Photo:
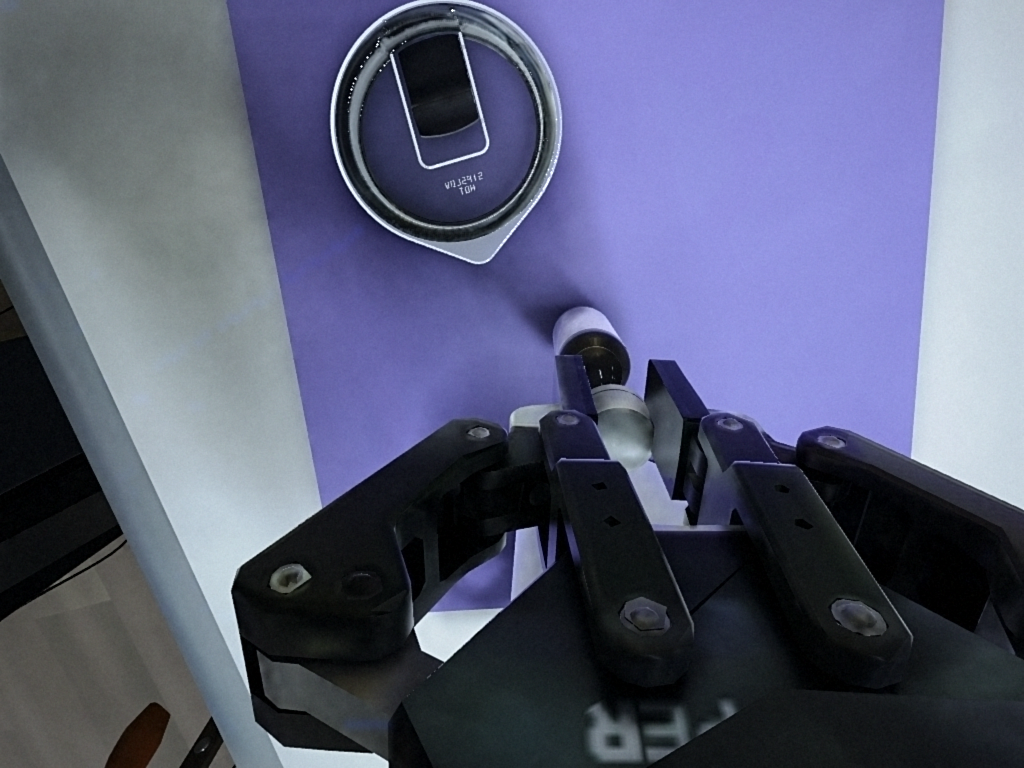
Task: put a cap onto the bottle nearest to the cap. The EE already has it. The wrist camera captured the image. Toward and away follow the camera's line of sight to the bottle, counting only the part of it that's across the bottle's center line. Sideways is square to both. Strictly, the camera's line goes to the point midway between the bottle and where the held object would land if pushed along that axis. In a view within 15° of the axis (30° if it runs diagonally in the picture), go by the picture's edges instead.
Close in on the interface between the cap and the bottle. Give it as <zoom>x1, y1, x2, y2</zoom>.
<zoom>530, 310, 680, 460</zoom>
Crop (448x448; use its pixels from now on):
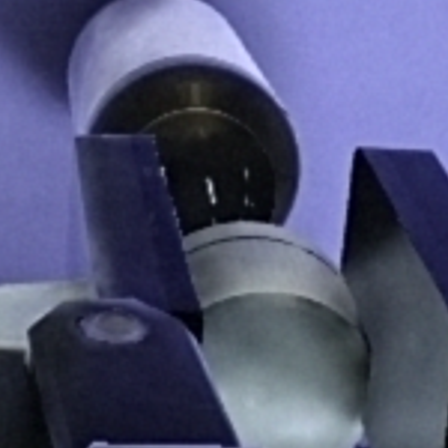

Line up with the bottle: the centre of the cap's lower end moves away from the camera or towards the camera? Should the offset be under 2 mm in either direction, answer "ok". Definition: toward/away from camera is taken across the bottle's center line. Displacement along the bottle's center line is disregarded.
towards

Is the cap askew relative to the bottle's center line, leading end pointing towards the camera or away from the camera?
towards

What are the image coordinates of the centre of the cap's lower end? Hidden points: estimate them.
(236, 323)

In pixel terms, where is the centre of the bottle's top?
(198, 193)

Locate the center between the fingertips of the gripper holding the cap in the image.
(241, 241)

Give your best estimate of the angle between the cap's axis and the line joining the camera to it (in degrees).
30

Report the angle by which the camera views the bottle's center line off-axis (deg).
15

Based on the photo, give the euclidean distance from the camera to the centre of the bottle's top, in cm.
19.4 cm

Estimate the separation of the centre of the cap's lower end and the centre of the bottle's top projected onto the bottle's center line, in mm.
20

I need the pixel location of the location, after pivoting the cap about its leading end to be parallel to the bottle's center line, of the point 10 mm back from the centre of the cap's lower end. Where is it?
(248, 359)

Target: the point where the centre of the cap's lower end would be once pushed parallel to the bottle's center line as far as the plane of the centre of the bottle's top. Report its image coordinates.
(215, 262)
